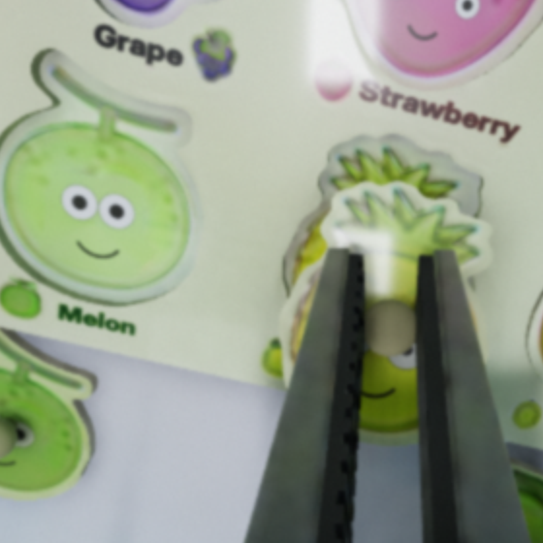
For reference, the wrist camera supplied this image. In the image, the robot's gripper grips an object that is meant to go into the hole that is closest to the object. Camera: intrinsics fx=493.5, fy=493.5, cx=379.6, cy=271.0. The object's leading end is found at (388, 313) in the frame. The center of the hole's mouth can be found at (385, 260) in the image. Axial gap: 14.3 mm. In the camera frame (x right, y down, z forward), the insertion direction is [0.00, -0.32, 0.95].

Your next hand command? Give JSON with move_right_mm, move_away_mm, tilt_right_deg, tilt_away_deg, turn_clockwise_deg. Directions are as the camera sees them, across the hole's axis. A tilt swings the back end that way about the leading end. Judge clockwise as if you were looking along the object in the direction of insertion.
{"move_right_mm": -0.2, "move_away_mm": -9.1, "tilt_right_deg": 0, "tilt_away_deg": 13, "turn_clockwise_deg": 0}
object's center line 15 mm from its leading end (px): (388, 326)
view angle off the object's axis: 10°
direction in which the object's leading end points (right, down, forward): [0.01, -0.09, 1.00]
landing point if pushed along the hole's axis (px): (387, 292)
